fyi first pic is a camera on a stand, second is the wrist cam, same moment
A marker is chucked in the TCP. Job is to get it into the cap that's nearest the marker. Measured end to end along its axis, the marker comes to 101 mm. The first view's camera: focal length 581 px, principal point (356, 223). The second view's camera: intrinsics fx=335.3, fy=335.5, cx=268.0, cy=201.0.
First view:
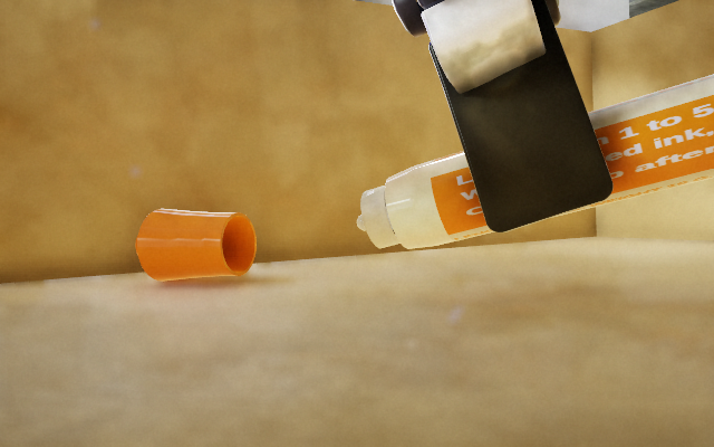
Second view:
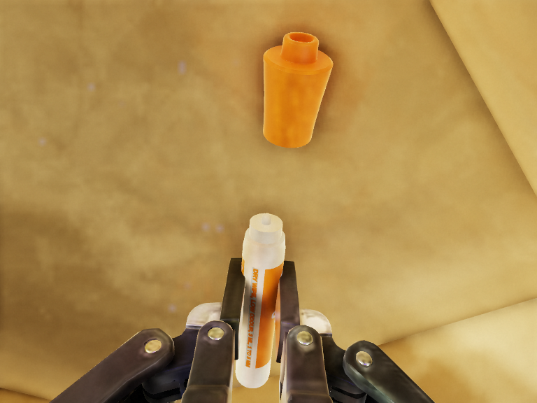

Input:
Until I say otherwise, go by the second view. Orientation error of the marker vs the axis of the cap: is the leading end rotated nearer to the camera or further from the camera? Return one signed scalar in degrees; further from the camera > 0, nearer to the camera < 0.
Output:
+13.0
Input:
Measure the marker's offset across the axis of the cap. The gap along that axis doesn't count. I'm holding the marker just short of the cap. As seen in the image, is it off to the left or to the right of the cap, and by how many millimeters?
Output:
To the left, 3.2 mm
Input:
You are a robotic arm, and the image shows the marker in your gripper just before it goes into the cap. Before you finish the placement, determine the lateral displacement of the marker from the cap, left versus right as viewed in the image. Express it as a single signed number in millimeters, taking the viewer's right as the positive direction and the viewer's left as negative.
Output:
-3.2 mm
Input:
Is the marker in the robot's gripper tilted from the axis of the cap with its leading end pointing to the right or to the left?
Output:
Left
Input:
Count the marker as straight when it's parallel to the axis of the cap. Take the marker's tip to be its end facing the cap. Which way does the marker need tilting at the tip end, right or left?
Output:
Right
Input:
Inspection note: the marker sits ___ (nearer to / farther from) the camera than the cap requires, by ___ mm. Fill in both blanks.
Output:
Nearer to, 4.6 mm
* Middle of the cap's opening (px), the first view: (239, 244)
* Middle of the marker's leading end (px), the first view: (357, 224)
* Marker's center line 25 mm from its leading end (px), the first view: (469, 193)
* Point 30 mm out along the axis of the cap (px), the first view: (352, 243)
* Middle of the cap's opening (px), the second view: (287, 133)
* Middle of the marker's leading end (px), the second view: (267, 213)
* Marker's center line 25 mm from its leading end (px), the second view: (262, 264)
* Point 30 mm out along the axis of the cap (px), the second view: (277, 201)
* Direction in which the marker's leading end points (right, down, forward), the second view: [0.08, -0.85, -0.52]
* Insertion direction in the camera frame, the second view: [0.09, -0.71, -0.70]
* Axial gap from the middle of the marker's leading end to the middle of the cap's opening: 32.9 mm
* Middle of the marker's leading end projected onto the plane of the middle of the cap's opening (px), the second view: (276, 140)
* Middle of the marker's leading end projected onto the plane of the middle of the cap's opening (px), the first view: (230, 226)
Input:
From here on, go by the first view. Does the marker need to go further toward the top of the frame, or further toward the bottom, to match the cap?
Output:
Further toward the bottom
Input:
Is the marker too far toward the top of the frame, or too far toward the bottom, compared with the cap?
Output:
Too far toward the top
